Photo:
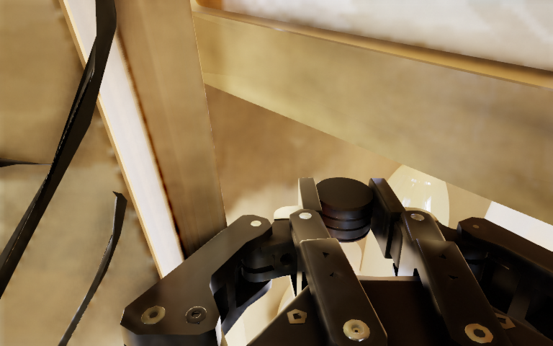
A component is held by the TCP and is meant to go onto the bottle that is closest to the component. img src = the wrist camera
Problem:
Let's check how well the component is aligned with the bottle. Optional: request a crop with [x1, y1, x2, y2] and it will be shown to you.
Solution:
[280, 180, 420, 320]
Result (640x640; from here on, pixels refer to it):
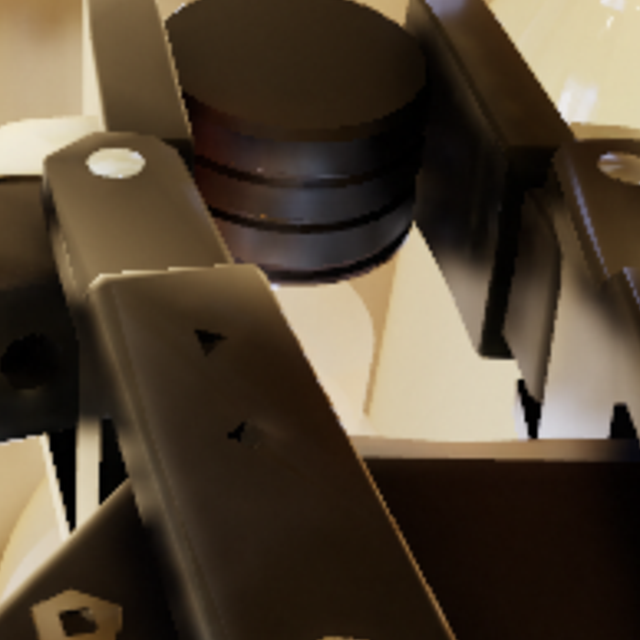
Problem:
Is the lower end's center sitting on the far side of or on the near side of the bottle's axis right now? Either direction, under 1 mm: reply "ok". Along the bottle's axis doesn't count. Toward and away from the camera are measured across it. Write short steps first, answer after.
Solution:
Lower end at (274, 198), bottle at (260, 325)
Gap along the axis ≈ 15.1 mm
Pushed straight on, it lands at (263, 292)
Its miss has a component of 33.7 px to the far side
Scale that way ≈ 6.68 px/mm
Offset = 33.7 / 6.68 = 5.0 mm
Answer: far side
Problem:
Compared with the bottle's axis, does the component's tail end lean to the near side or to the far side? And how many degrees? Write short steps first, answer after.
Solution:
If it were straight, the component would be seen about 45° from end-on
It's seen about 54° from end-on
Its tail end leans 54 - 45 = 9° to the far side, so its lower end points to the near side
Answer: 9° to the far side
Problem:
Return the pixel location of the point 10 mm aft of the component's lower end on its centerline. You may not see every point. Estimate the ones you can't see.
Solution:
(282, 123)
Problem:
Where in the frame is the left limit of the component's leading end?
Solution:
(138, 180)
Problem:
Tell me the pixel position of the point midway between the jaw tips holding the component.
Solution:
(275, 74)
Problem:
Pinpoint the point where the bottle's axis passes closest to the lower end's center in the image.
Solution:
(271, 231)
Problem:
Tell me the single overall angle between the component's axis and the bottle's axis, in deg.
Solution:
8
